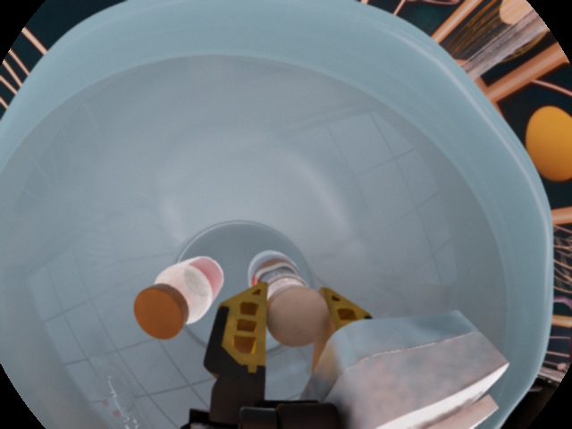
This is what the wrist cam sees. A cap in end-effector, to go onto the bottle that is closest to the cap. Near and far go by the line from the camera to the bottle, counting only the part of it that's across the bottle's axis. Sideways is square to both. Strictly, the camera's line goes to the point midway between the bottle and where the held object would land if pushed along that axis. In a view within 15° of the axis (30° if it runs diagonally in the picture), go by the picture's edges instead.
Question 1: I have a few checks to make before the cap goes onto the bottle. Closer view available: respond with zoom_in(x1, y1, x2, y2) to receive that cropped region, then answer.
zoom_in(240, 260, 340, 360)
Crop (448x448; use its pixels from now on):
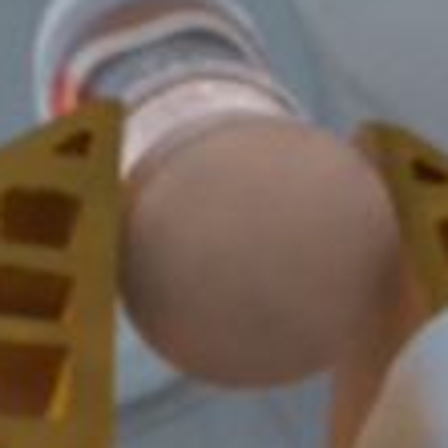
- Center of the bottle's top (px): (221, 202)
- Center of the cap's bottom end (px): (243, 238)
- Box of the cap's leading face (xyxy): [107, 108, 373, 362]
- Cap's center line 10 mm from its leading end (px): (258, 254)
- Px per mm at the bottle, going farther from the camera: 6.0
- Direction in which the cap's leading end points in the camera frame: [-0.15, 0.23, 0.96]
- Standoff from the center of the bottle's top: 18 mm
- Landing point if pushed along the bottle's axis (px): (221, 201)
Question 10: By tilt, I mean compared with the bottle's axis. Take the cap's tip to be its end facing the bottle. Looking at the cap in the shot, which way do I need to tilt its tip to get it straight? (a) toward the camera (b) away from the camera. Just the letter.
a
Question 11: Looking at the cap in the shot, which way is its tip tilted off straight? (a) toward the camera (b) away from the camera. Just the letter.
b
